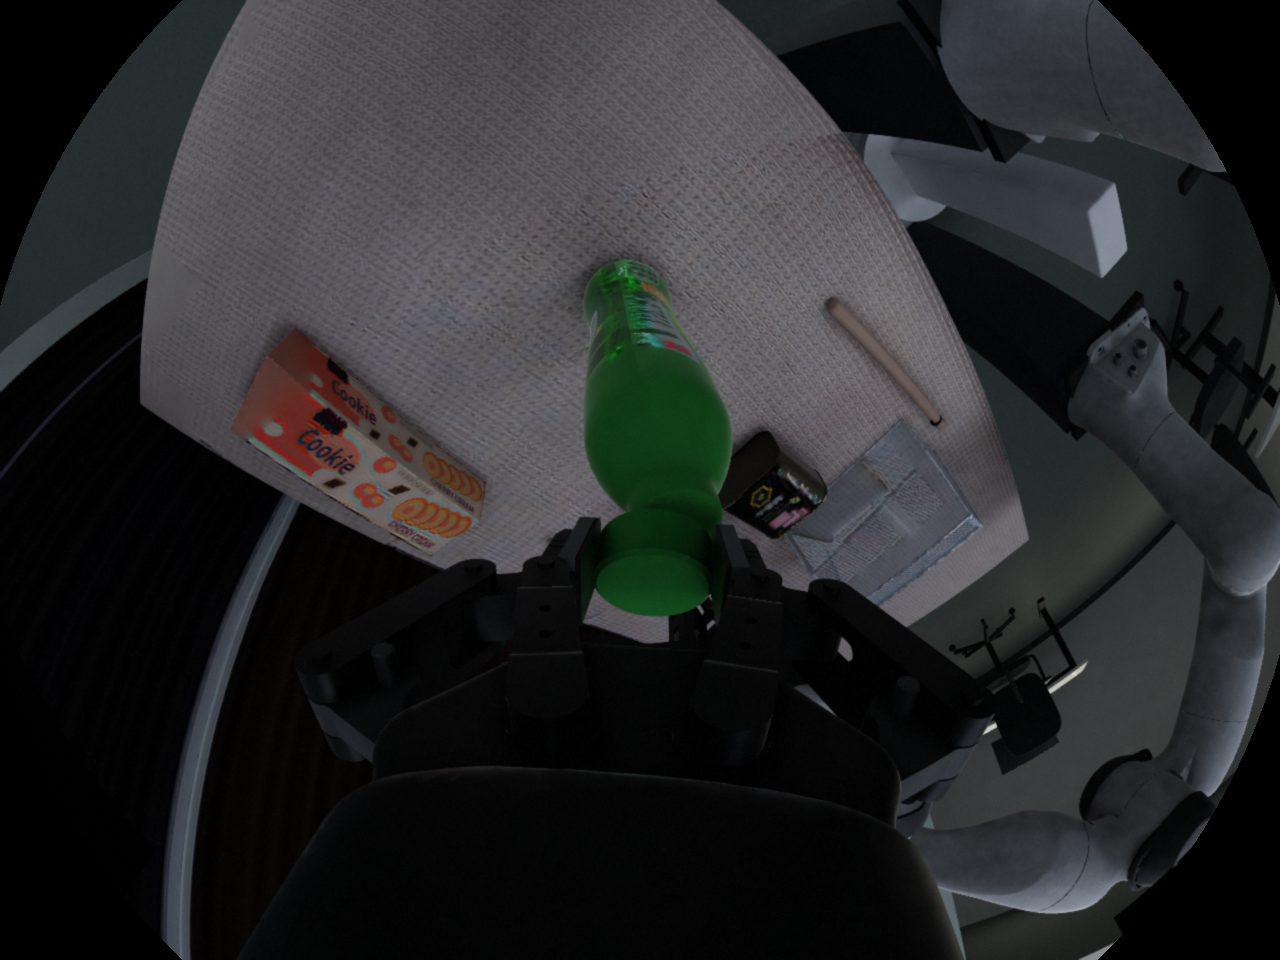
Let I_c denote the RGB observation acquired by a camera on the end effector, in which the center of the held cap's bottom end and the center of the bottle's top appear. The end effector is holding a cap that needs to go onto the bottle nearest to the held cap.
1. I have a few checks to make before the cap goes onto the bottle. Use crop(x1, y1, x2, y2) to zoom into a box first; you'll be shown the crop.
crop(510, 360, 790, 640)
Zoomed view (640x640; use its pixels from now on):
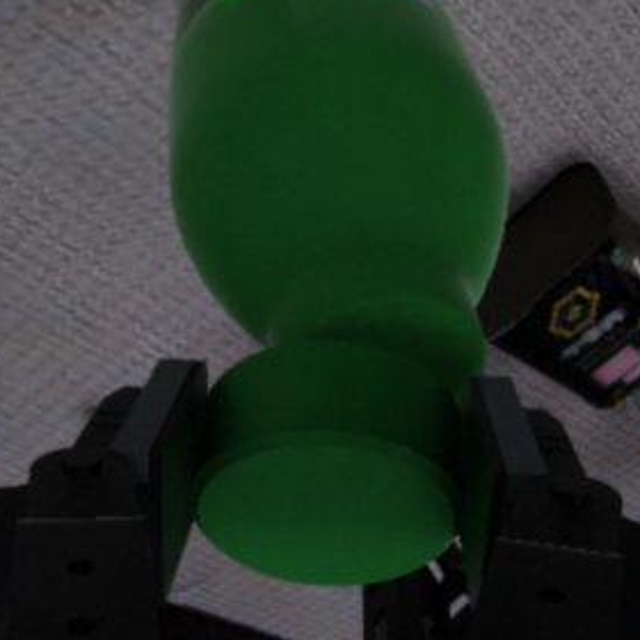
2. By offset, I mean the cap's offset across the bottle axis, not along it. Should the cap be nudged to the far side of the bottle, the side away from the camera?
No
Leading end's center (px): (332, 428)
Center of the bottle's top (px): (384, 381)
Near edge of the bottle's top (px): (372, 307)
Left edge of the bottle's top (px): (279, 401)
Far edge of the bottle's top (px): (394, 445)
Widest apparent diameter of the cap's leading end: 258 px
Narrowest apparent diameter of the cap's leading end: 160 px
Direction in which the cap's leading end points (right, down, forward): [0.08, -0.69, 0.72]
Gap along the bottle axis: 5.6 mm
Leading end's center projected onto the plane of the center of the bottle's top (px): (327, 401)
